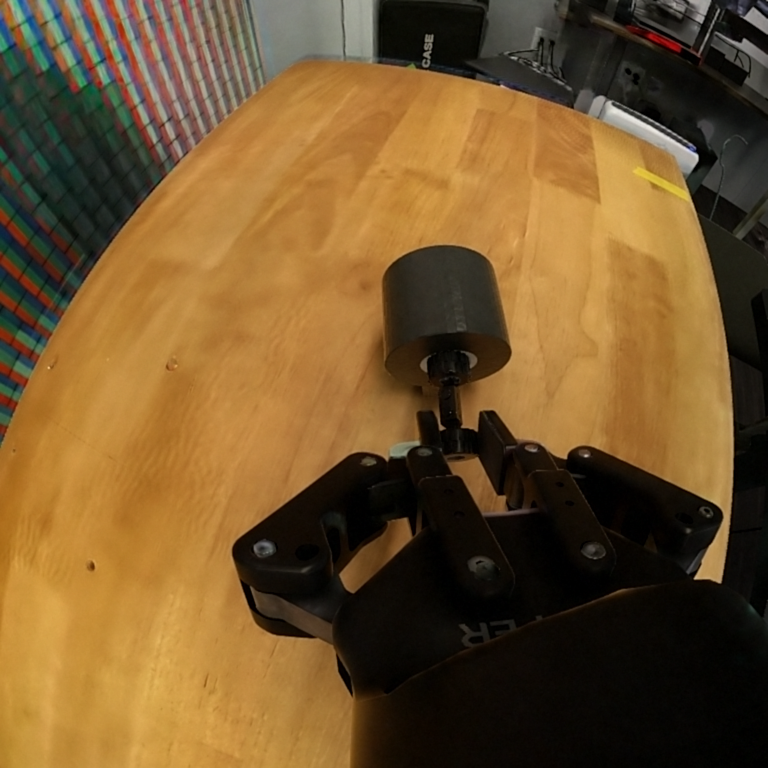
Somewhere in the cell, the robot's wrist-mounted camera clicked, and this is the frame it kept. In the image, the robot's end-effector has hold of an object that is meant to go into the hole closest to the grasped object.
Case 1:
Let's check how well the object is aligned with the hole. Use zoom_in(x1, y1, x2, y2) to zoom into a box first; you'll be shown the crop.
zoom_in(370, 280, 560, 470)
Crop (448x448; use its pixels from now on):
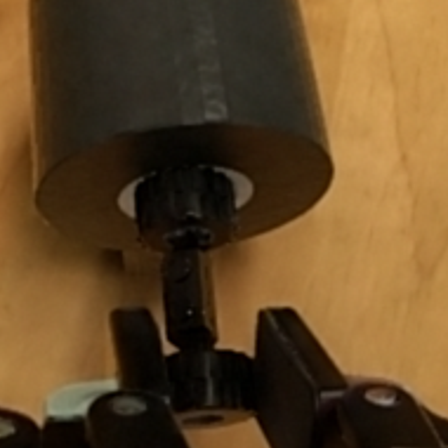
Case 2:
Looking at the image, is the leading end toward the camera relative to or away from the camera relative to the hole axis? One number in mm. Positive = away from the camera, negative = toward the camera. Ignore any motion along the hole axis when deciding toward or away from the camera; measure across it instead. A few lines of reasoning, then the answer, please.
Leading end at [183, 187], hole at [185, 196]
Gap along the axis ≈ 1.9 mm
Pushed straight in, it lands at [182, 179]
Its miss has a component of 17.7 px toward the camera
Scale that way ≈ 1.99 px/mm
Offset = 17.7 / 1.99 = 8.9 mm
Final answer: -8.9
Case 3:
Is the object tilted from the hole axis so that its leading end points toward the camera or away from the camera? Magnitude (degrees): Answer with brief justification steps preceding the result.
If it were straight, the object would be seen about 65° from end-on
It's seen about 64° from end-on
Its back end leans 65 - 64 = 1° toward the camera, so its leading end points away from the camera
Final answer: 1° away
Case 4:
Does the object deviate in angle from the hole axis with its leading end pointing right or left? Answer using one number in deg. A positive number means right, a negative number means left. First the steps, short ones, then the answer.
Leading end at [183, 187]
30 mm back along its center line: [195, 326]
If it were straight, that would be at [197, 327]
The difference has a component of 2.1 px left
At about 5.13 px/mm, that's 2.1 / 5.13 = 0.4 mm
Its back end leans asin(0.4 / 30) = 1° that way, so its leading end points right
Final answer: +1
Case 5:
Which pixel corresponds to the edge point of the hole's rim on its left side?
[131, 202]
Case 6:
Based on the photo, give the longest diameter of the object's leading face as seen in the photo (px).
100
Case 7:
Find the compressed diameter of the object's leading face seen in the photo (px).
45
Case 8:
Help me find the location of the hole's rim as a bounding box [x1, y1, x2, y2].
[131, 172, 240, 219]
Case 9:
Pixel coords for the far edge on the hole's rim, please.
[188, 218]
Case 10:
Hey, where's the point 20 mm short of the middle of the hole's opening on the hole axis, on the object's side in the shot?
[195, 284]
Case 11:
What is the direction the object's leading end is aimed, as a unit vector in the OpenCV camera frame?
[-0.02, -0.92, 0.40]
